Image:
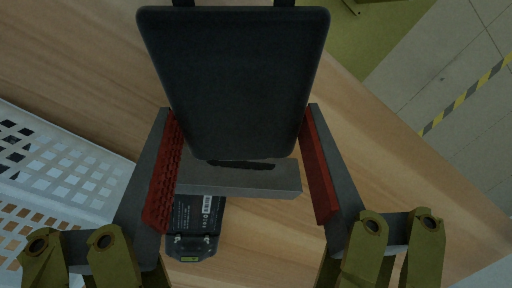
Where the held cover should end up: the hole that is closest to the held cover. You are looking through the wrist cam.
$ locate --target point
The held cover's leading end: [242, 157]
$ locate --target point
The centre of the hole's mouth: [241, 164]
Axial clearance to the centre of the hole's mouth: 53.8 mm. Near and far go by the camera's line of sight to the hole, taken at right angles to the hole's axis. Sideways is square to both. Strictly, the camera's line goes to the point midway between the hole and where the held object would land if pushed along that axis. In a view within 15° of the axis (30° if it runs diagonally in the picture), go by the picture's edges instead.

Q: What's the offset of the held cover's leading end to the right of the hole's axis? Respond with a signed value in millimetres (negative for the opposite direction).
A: -1.6
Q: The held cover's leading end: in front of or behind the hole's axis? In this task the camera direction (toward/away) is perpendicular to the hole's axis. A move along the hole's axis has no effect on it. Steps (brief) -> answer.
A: Leading end at [242, 157], hole at [241, 164]
Gap along the axis ≈ 53.8 mm
Pushed straight in, it lands at [229, 186]
Its miss has a component of 25.5 px toward the viewer
Scale that way ≈ 1.02 px/mm
Offset = 25.5 / 1.02 = 25.0 mm
Final answer: In front
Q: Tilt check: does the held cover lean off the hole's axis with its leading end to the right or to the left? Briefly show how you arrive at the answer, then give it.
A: Leading end at [242, 157]
50 mm back along its center line: [239, 99]
If it were straight, that would be at [266, 106]
The difference has a component of 27.5 px to the left
At about 2.19 px/mm, that's 27.5 / 2.19 = 12.6 mm
Its rear end leans asin(12.6 / 50) = 15° that way, so its leading end points to the right
Final answer: Right
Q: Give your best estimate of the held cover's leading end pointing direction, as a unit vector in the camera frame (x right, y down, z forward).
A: [-0.02, 0.59, 0.81]
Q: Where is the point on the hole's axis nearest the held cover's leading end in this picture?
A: [257, 131]
